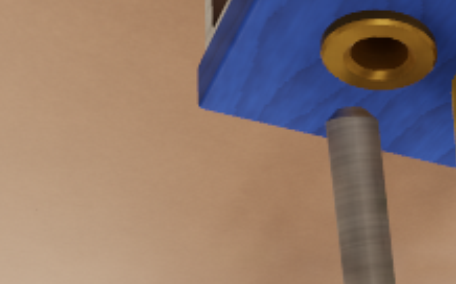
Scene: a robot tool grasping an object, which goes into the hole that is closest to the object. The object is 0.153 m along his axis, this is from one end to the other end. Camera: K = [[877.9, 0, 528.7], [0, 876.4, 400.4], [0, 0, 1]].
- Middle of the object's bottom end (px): [350, 109]
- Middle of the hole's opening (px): [379, 59]
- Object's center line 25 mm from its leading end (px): [368, 274]
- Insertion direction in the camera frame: [-0.09, -0.97, 0.22]
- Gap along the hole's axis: 4.5 mm
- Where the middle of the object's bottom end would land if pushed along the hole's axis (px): [349, 83]
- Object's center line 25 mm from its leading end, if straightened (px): [358, 263]

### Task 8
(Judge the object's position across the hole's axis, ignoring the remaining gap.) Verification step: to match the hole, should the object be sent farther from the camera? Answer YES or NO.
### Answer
NO

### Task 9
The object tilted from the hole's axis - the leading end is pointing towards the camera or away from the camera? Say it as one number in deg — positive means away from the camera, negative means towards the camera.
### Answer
-20

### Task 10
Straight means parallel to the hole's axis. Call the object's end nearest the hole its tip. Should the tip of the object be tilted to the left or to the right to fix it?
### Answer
The tip should be tilted to the right.

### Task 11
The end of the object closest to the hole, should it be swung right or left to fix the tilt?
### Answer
It should be swung right.

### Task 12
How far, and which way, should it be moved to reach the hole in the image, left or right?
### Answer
4.8 mm right
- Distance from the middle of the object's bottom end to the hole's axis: 7.8 mm
